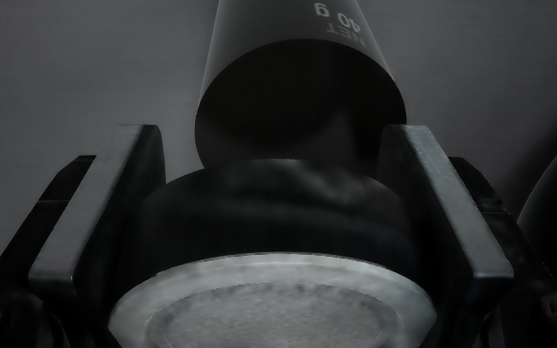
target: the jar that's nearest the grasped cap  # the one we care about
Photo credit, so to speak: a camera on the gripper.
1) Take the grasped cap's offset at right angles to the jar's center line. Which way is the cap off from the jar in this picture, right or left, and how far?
Left, 6.1 mm
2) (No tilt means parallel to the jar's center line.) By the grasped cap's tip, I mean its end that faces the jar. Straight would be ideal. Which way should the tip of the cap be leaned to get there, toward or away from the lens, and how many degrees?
Away from the lens, 13°
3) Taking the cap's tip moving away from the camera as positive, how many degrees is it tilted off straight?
-13°
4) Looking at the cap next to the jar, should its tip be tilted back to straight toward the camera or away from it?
Its tip should be tilted back away from the camera.
